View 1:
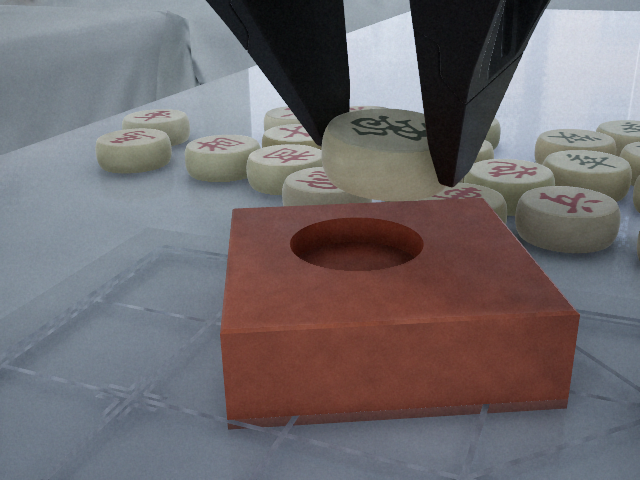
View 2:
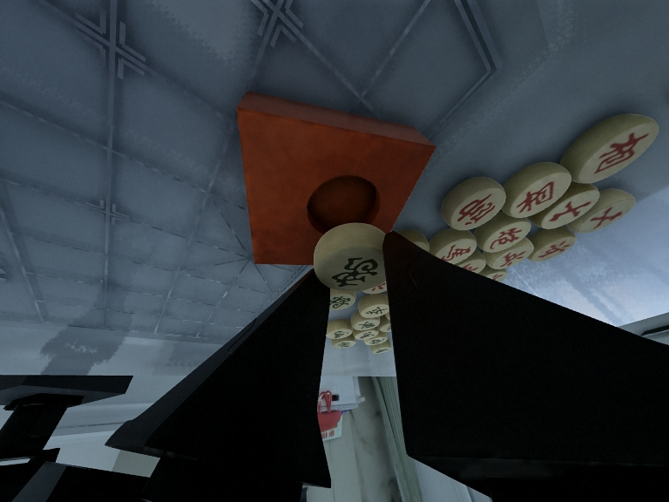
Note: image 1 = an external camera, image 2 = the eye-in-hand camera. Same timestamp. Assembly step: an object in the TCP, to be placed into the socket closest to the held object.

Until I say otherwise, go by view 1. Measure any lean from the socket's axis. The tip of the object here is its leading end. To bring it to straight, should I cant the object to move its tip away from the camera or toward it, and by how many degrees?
Tip toward the camera, 5°

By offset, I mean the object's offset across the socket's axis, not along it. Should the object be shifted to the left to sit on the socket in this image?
Yes

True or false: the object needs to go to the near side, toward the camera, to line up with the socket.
True

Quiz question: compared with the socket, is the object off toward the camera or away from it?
Away from it

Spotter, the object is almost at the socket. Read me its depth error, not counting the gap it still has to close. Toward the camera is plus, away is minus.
-4.6 mm

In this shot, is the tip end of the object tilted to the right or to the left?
It's tilted to the left.

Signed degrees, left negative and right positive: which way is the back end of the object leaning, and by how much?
+3°

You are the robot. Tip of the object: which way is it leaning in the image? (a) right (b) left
b
